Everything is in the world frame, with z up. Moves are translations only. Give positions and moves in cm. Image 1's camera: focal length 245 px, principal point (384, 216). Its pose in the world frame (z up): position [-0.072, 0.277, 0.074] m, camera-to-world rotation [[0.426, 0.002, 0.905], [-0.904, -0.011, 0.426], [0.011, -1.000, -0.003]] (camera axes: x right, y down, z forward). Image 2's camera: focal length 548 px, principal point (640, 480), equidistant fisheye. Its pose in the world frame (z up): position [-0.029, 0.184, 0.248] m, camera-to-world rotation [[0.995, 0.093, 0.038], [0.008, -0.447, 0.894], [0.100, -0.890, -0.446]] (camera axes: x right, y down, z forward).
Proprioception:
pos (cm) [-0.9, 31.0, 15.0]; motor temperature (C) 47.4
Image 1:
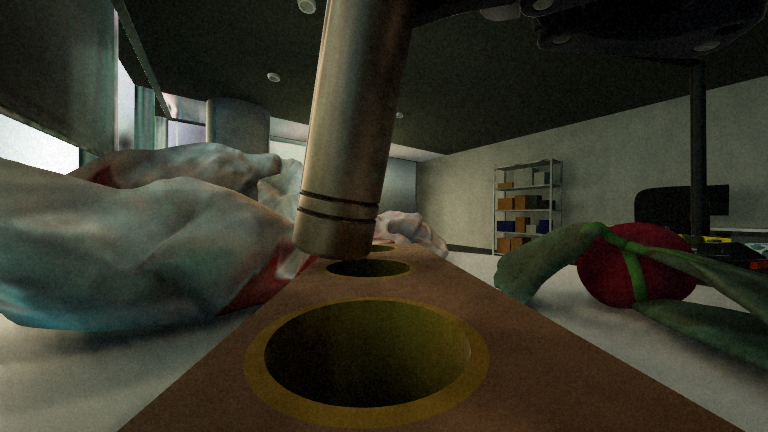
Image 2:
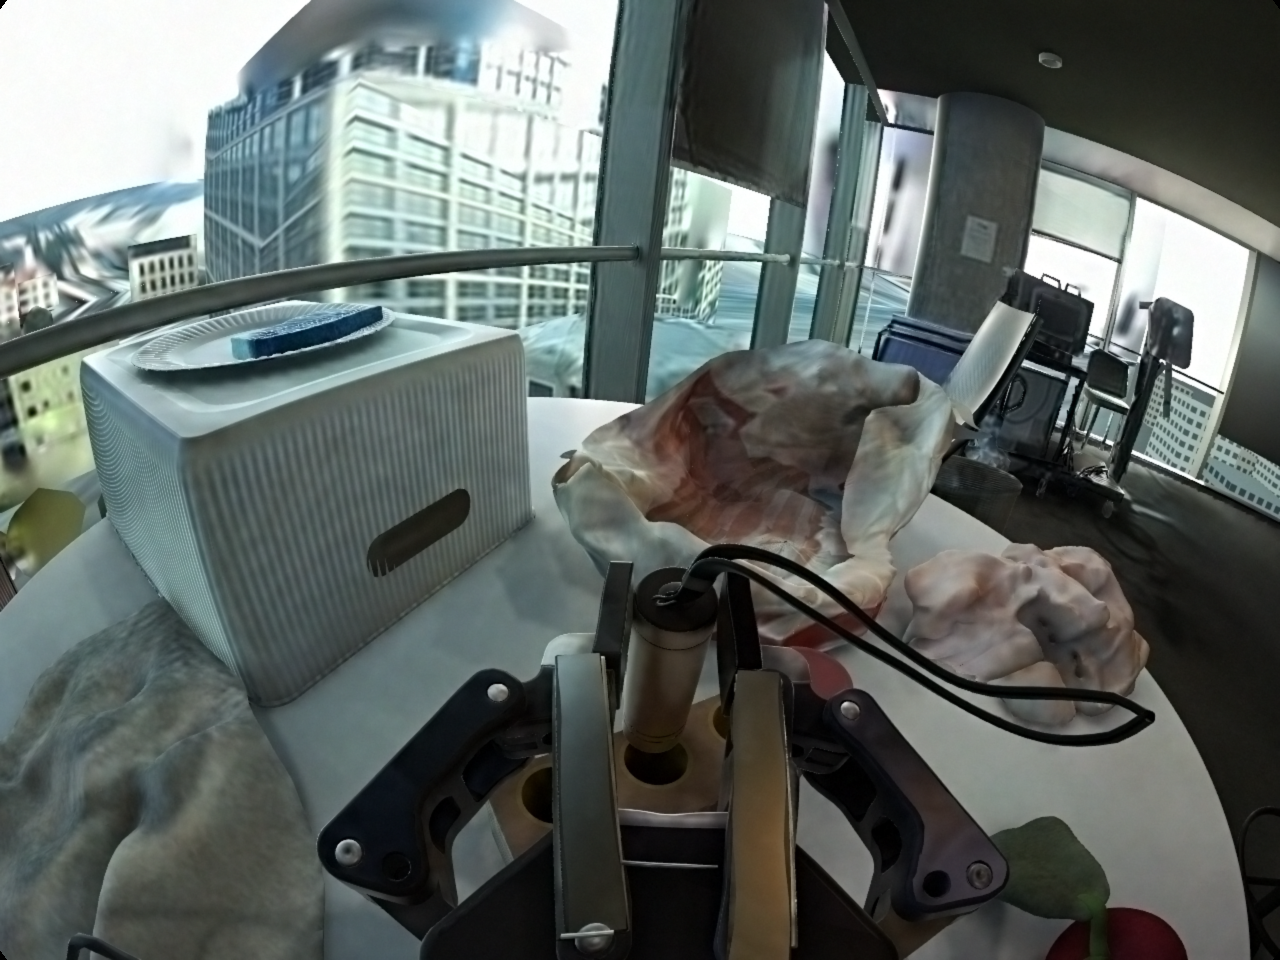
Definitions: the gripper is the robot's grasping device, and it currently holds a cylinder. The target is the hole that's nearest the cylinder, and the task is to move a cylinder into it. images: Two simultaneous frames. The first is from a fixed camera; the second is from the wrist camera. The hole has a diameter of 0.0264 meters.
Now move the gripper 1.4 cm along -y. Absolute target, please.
[-0.9, 29.6, 15.0]
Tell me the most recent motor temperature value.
47.4 C
